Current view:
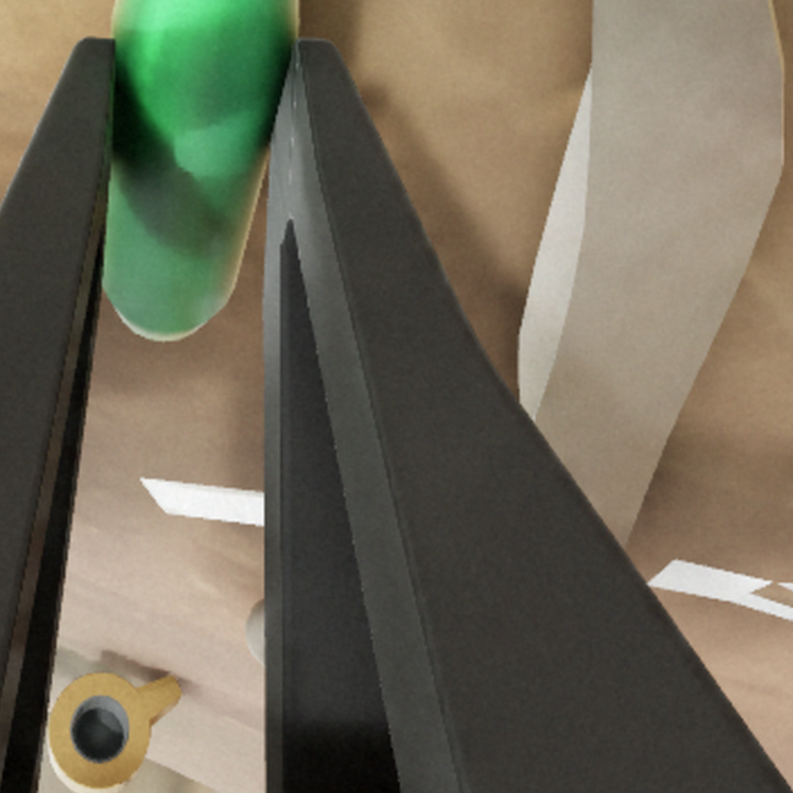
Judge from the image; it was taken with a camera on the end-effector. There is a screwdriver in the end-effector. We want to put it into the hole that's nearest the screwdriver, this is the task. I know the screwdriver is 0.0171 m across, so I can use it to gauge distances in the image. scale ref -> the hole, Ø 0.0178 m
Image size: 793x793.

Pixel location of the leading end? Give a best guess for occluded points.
[162, 300]

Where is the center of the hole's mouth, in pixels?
[99, 728]

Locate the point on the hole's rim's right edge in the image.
[127, 729]

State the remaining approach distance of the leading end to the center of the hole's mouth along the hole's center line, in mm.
Can't tell exactly from nearly end-on: roughly 241 to 279 mm. A look from the side would settle it.

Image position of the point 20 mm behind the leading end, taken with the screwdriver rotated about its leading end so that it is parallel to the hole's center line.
[178, 210]

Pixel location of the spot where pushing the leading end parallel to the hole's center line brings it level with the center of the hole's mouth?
[92, 703]

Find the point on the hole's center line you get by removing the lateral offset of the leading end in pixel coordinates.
[184, 350]

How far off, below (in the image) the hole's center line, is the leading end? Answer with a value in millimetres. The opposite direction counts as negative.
-7

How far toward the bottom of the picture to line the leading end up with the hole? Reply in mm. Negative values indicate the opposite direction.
7

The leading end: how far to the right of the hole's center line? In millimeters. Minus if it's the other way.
-3

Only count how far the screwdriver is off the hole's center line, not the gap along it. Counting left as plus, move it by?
-3 mm

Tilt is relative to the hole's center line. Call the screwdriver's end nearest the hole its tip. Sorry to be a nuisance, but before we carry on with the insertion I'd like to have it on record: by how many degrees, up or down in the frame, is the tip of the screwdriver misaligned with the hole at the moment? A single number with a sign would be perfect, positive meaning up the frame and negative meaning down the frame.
+3°

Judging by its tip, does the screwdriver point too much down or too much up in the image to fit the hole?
up
